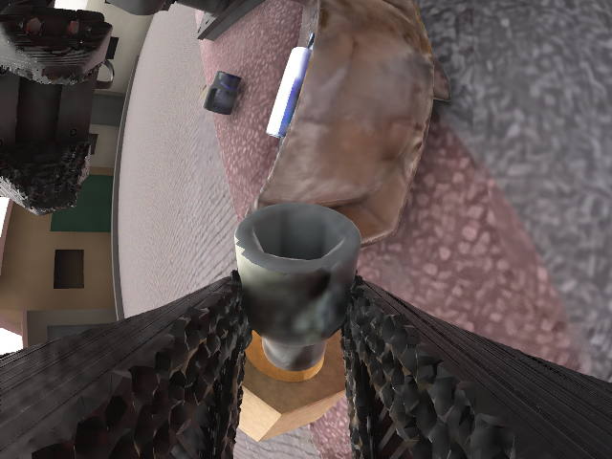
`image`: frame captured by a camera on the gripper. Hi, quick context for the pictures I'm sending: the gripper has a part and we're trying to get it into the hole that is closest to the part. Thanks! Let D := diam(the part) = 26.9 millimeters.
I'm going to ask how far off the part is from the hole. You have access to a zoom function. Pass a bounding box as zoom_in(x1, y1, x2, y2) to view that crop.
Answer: zoom_in(160, 159, 460, 459)
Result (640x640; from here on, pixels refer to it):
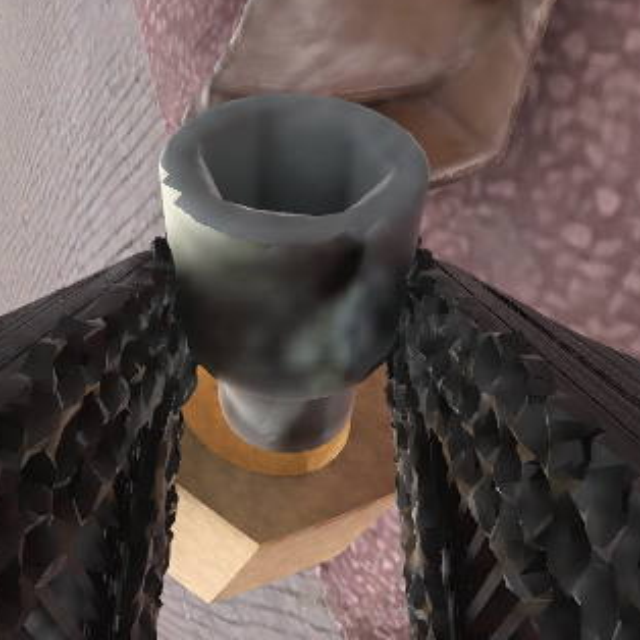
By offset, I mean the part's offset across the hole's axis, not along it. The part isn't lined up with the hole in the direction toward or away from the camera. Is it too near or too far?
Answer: Too near
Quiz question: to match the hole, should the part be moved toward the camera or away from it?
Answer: Away from it
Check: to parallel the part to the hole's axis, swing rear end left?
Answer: no
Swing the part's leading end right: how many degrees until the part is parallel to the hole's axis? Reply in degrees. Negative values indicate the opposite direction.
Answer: -16
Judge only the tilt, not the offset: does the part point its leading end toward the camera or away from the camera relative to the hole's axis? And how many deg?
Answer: away, 12°
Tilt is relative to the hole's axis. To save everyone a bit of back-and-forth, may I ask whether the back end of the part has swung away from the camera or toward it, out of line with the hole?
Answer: Toward
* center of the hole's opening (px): (265, 396)
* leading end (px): (286, 398)
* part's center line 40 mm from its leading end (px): (294, 174)
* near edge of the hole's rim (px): (225, 459)
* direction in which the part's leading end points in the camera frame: [-0.05, 0.85, 0.53]
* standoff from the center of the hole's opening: 11.0 mm
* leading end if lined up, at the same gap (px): (287, 355)
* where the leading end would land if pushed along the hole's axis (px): (262, 438)
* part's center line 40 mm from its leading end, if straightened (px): (413, 176)
